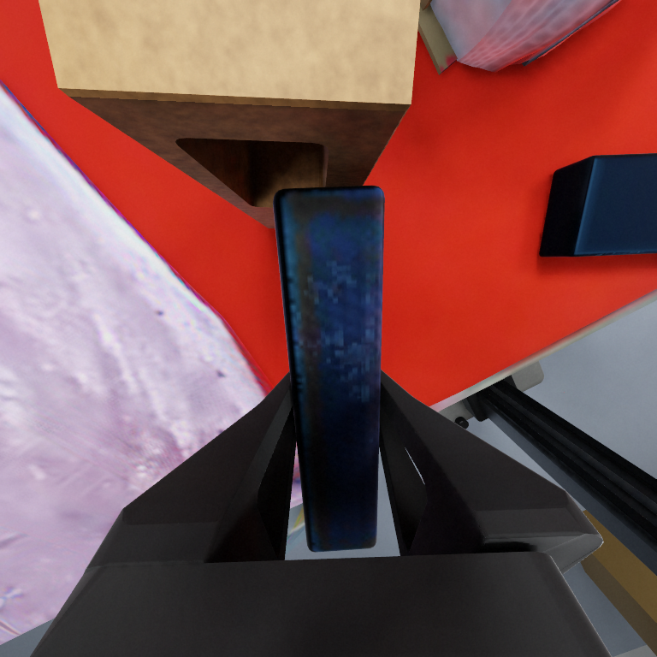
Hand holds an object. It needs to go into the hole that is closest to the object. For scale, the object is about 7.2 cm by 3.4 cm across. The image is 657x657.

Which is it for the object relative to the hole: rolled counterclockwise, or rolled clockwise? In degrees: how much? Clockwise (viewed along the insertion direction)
0°

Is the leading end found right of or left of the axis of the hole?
Right

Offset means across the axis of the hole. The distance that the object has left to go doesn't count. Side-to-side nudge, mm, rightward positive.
-19.7 mm

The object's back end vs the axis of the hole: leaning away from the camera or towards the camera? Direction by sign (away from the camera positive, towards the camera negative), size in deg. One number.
2

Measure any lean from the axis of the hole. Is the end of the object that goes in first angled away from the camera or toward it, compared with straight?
toward

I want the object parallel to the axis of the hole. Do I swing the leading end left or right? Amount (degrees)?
Right, 4°

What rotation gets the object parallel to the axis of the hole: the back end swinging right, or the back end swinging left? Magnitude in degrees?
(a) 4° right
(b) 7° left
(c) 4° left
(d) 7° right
c

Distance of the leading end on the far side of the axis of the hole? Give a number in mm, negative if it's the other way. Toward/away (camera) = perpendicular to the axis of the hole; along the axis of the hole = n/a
7.7

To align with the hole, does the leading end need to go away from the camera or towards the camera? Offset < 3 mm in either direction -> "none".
Towards
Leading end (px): (325, 205)
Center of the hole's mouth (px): (276, 187)
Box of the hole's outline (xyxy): [167, 137, 329, 208]
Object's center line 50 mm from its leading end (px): (330, 319)
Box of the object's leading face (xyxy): [272, 182, 384, 218]
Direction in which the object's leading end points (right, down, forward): [-0.04, -0.95, -0.30]
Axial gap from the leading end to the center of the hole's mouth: 4.2 mm
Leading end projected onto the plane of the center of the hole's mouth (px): (326, 194)
